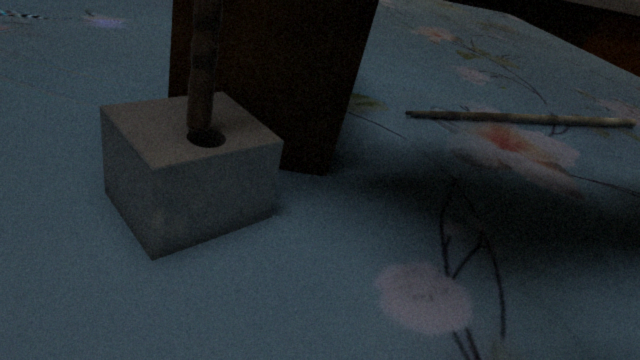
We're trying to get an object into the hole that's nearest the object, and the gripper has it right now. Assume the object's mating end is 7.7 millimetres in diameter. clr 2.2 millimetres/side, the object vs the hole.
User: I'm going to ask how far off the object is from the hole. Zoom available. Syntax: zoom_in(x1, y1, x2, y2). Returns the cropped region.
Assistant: zoom_in(140, 30, 260, 150)
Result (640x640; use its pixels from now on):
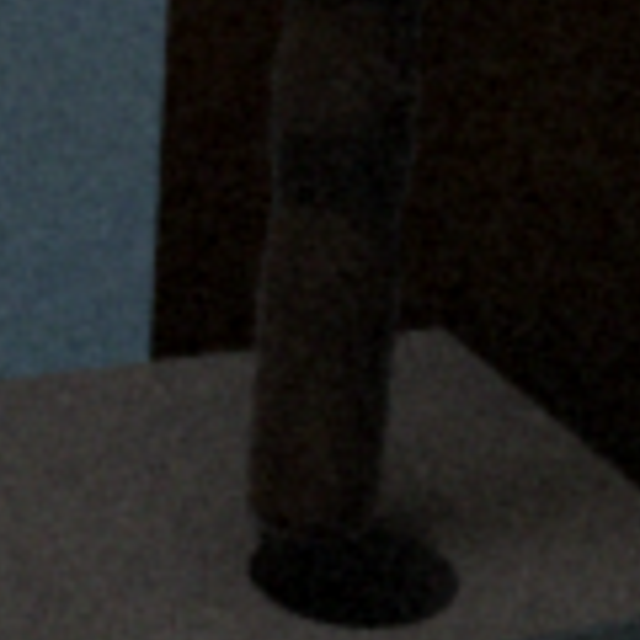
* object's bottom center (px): (311, 516)
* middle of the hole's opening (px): (355, 575)
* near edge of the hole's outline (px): (351, 628)
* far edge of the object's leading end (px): (314, 485)
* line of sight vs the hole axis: 60°
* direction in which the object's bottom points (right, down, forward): [-0.22, 0.81, 0.54]
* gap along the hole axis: 0.002 m
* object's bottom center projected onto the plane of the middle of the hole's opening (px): (308, 551)

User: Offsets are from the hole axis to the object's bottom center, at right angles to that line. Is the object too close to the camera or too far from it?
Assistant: Too far

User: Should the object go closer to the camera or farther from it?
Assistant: Closer

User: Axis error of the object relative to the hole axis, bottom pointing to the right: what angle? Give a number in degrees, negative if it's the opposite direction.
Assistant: 0

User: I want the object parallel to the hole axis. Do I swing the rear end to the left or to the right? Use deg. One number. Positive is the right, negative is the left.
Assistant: 0

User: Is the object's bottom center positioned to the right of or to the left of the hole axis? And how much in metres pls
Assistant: left, 0.003 m

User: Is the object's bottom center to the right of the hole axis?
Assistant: no
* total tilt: 1°
